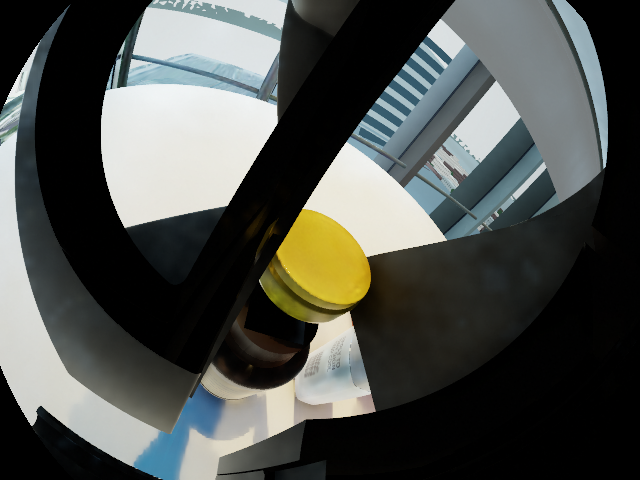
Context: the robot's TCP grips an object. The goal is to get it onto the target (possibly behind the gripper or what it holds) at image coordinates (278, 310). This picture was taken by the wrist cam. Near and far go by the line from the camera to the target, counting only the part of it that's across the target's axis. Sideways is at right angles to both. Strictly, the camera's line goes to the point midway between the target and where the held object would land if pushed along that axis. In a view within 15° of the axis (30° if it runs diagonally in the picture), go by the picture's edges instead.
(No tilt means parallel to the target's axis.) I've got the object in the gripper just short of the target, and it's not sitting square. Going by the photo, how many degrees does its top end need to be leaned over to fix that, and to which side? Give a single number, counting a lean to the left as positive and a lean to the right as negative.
3°
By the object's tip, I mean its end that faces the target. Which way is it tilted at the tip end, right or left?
left
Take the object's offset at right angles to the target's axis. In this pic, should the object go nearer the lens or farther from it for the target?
Nearer
